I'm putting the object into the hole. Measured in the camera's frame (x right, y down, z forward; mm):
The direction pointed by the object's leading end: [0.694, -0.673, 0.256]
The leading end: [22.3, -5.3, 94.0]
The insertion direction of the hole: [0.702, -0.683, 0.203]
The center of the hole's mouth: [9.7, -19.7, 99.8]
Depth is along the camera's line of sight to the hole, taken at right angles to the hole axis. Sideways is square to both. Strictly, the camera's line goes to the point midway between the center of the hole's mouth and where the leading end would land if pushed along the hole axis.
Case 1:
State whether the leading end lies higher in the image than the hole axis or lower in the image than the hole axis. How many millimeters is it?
lower, 19.3 mm
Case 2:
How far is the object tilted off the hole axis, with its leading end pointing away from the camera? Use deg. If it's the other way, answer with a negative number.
3
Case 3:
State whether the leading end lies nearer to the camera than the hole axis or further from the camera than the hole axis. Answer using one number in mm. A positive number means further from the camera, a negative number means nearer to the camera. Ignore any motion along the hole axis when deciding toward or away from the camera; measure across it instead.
-4.9
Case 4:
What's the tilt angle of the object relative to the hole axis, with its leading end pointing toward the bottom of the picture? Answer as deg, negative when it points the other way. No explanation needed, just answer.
0
